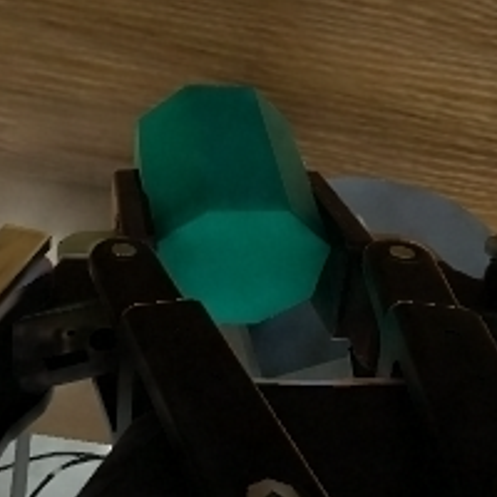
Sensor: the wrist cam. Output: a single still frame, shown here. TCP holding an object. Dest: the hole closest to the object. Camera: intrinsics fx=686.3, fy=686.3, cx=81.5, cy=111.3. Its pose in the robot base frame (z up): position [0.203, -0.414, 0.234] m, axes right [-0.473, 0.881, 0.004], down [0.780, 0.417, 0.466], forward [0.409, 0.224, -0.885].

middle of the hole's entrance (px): x=311, y=291
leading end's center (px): x=267, y=240
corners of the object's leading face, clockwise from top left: x=223, y=197, x=281, y=163, x=322, y=293, x=251, y=327
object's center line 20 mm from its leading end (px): x=217, y=198
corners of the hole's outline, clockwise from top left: x=220, y=259, x=360, y=214, x=431, y=332, x=253, y=383
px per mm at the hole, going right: 4.1
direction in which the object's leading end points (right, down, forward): [0.70, 0.56, 0.45]
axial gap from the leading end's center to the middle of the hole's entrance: 19.7 mm
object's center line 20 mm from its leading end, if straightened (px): x=243, y=176
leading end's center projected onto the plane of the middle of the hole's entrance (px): x=288, y=296
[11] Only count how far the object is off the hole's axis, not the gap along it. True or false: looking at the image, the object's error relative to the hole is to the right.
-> False
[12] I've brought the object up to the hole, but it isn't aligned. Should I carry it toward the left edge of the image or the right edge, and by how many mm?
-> The right edge, 5.8 mm
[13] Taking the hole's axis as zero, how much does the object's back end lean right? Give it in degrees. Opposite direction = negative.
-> -21
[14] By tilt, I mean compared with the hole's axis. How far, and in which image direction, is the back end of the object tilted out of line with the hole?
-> 21° to the left
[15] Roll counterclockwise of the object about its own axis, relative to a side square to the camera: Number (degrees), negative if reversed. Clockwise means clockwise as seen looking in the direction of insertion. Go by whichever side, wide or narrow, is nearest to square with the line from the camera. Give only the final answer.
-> -28
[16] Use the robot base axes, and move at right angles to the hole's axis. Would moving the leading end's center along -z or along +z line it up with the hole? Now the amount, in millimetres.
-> 0.7 mm +z
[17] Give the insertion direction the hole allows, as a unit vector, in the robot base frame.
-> [0.62, 0.78, 0.00]
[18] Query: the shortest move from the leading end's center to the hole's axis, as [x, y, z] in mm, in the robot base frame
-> [-4.5, 3.6, 0.7]
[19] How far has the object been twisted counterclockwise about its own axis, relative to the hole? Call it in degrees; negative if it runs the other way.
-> -7
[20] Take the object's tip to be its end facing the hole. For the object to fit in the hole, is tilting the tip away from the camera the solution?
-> No
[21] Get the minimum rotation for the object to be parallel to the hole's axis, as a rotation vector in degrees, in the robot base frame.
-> [6, -5, -21]
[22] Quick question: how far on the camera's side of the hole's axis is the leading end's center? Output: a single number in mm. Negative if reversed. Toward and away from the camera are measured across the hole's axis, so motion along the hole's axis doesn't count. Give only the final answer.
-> -0.6
